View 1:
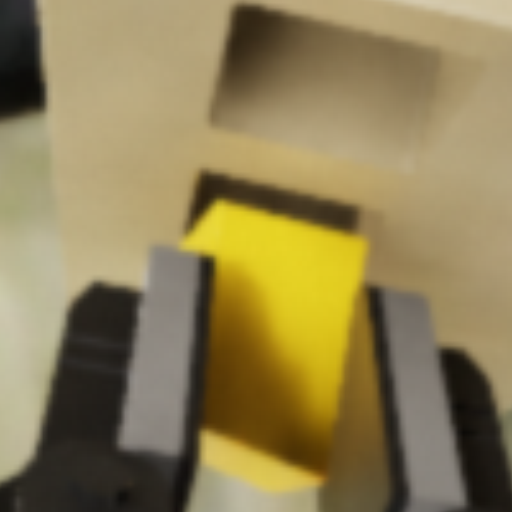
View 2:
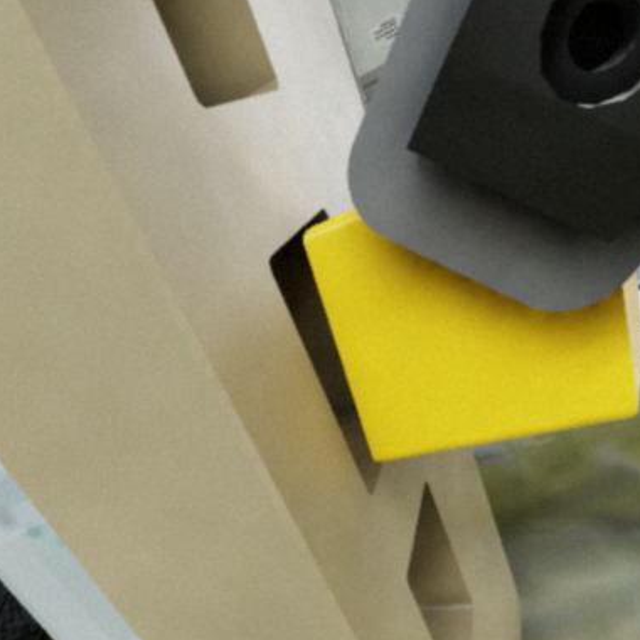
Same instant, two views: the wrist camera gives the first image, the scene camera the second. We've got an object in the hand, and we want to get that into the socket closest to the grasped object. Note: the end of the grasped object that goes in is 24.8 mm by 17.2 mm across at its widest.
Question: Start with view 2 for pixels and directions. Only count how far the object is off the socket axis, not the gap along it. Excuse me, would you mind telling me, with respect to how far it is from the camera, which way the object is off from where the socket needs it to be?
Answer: Too near the camera
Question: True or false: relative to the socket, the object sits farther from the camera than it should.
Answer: False
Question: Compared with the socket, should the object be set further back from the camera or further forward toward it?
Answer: Further back
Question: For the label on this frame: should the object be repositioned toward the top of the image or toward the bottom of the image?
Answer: Bottom
